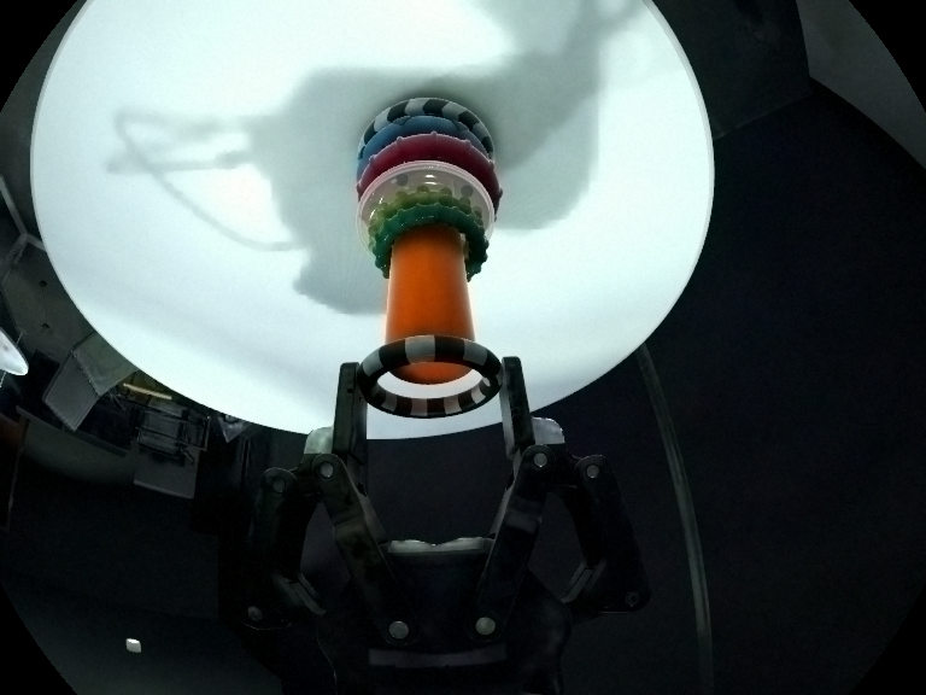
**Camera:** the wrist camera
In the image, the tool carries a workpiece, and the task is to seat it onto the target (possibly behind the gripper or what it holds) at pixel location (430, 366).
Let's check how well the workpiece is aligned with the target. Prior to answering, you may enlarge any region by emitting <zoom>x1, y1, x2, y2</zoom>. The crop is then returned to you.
<zoom>330, 250, 530, 450</zoom>
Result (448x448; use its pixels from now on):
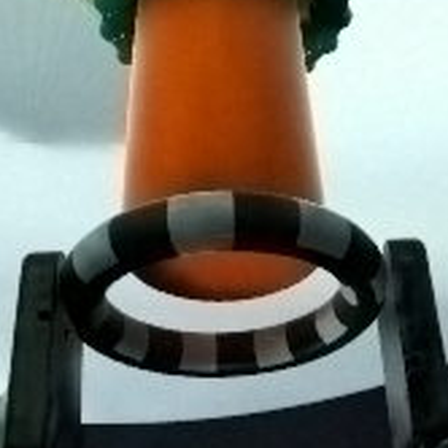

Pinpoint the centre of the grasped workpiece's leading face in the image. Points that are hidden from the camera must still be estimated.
[222, 275]

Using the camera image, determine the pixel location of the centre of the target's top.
[225, 261]

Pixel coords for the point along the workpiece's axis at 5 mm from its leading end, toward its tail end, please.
[223, 299]

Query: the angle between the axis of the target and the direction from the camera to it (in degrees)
60°

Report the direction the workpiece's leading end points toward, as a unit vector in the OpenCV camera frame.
[-0.09, -0.84, 0.54]

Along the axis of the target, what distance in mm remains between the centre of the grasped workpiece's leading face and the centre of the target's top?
4.6 mm

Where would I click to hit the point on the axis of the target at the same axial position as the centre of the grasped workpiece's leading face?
[226, 282]

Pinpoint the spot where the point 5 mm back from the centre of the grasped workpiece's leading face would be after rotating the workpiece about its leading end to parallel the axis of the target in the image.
[223, 299]

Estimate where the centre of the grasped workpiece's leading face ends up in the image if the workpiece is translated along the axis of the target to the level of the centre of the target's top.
[221, 253]

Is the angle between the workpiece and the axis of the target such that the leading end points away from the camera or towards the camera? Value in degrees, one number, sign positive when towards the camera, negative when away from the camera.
0
